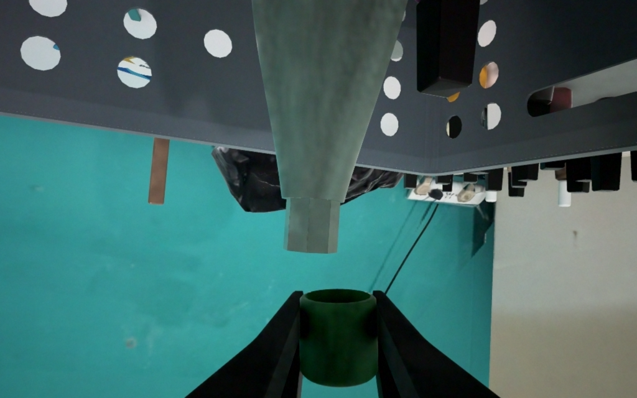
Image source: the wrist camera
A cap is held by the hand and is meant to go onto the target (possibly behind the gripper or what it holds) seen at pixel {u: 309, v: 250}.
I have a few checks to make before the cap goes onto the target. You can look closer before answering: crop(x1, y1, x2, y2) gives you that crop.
crop(250, 190, 450, 390)
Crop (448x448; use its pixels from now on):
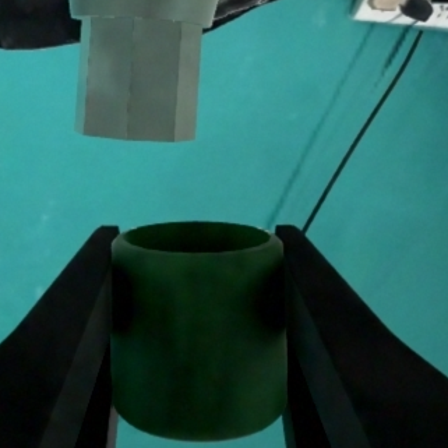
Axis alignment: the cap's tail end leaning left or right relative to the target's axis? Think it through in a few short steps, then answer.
Leading end at (196, 235)
20 mm back along its center line: (198, 390)
If it were straight, that would be at (186, 390)
The difference has a component of 12.0 px right
At about 7.67 px/mm, that's 12.0 / 7.67 = 1.6 mm
Its tail end leans asin(1.6 / 20) = 5° that way, so its leading end points left
So: Right
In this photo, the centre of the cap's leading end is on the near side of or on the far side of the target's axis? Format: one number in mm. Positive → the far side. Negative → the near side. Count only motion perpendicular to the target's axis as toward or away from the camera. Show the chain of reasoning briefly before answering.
Leading end at (196, 235), target at (134, 135)
Gap along the axis ≈ 11.5 mm
Pushed straight on, it lands at (201, 147)
Its miss has a component of 7.3 px to the near side
Scale that way ≈ 0.64 px/mm
Offset = 7.3 / 0.64 = 11.4 mm
So: -11.4
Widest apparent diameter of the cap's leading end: 173 px
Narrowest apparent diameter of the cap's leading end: 37 px
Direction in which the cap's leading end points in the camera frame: [-0.01, -1.00, 0.06]
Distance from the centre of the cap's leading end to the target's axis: 15.0 mm
